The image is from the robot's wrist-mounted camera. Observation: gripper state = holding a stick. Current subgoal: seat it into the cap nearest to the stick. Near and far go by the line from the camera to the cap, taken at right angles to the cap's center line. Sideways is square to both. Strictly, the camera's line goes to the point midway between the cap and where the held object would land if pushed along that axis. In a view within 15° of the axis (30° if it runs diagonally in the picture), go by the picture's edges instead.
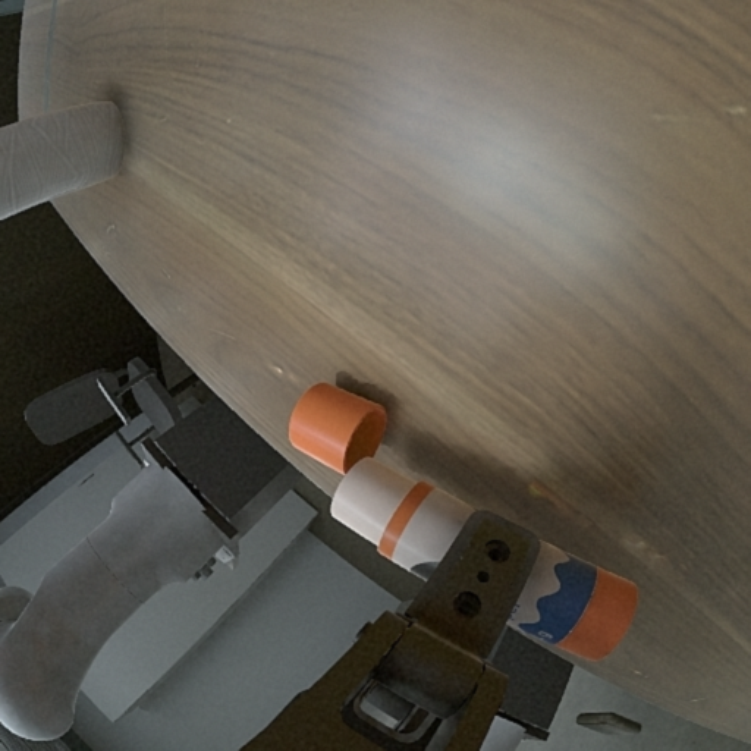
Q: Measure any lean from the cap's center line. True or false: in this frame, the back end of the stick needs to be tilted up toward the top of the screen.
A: True
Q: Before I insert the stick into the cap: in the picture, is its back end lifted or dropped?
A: Dropped
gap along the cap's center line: 3 mm
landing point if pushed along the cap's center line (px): [345, 483]
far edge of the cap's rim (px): [376, 449]
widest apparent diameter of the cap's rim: 71 px
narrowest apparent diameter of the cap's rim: 27 px
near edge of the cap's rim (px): [354, 433]
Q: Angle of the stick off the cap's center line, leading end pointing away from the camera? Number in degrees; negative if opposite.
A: 1
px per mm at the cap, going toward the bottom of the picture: 2.8
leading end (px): [353, 487]
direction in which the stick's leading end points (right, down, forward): [-0.82, -0.38, 0.44]
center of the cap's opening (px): [366, 442]
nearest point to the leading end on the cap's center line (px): [374, 446]
